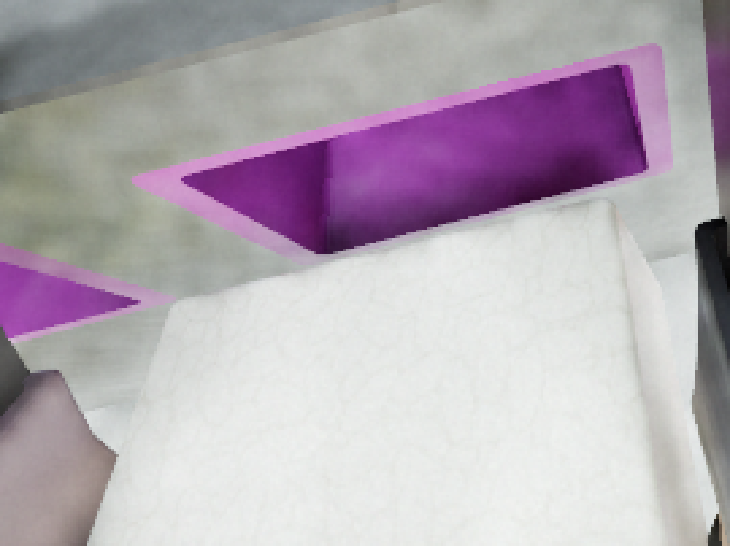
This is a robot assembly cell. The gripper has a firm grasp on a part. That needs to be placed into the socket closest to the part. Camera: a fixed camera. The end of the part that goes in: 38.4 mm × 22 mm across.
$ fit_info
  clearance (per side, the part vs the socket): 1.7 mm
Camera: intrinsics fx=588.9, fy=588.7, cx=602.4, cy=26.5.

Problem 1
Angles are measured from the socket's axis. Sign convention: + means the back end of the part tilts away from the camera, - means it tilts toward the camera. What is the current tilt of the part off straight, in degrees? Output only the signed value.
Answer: -4

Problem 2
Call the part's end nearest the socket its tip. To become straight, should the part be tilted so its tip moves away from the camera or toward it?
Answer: It should be tilted so its tip moves toward the camera.

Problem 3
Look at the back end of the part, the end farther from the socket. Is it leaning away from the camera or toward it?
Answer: Toward it

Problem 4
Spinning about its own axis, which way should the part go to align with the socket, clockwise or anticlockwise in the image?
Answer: It should go clockwise.

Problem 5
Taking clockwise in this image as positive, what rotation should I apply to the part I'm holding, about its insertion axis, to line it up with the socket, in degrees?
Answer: +6°

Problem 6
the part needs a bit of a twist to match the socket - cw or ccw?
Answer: cw

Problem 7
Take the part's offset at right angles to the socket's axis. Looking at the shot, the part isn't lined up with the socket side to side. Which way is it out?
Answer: Left

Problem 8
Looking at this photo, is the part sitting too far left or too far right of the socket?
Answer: It's sitting too far left.

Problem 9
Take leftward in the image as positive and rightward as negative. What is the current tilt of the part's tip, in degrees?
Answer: -6°

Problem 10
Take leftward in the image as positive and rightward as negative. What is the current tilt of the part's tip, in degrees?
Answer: -6°

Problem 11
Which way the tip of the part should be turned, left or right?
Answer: It should be turned to the left.
